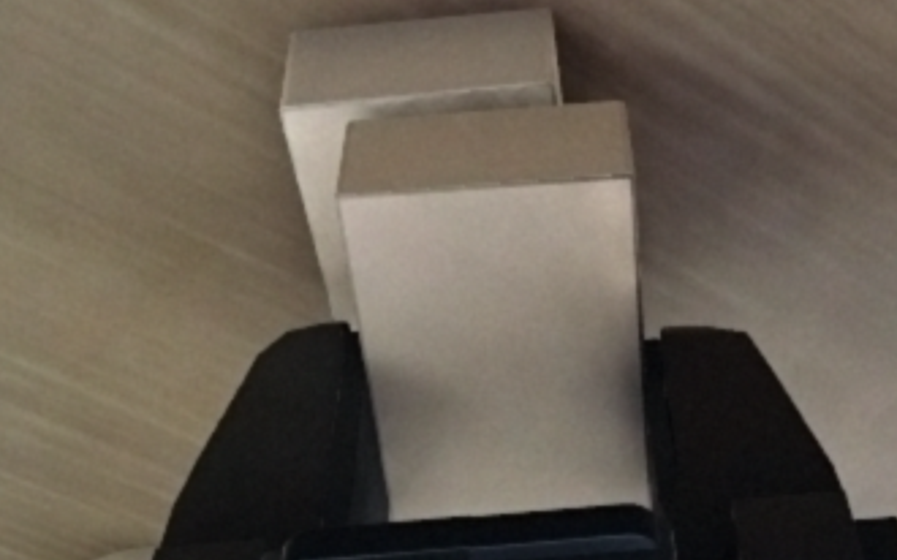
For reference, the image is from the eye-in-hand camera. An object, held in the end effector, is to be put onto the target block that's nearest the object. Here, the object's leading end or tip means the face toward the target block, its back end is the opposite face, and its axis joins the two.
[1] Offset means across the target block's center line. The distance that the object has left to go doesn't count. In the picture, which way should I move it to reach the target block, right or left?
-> left

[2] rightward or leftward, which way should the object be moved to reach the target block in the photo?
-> leftward

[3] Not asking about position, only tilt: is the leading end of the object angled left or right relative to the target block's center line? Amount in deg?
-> 0°

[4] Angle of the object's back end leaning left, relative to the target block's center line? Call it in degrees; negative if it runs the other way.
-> 0

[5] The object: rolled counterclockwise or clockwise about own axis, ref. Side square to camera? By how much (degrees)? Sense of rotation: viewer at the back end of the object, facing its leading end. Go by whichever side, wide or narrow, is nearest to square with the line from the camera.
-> Counterclockwise, 5°

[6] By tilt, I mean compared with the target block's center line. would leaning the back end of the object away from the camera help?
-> yes

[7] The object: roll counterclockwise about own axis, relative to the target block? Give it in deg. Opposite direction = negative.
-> -1
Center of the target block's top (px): (455, 295)
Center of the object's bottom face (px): (510, 332)
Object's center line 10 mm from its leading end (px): (511, 387)
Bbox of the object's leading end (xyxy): [344, 98, 648, 530]
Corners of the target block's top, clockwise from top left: (275, 106), (558, 80), (600, 447), (371, 469)
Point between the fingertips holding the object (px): (512, 381)
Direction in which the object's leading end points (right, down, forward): [-0.07, -0.55, 0.83]
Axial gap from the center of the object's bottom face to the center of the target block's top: 0.65 cm
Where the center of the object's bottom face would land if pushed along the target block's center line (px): (510, 293)
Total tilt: 8°
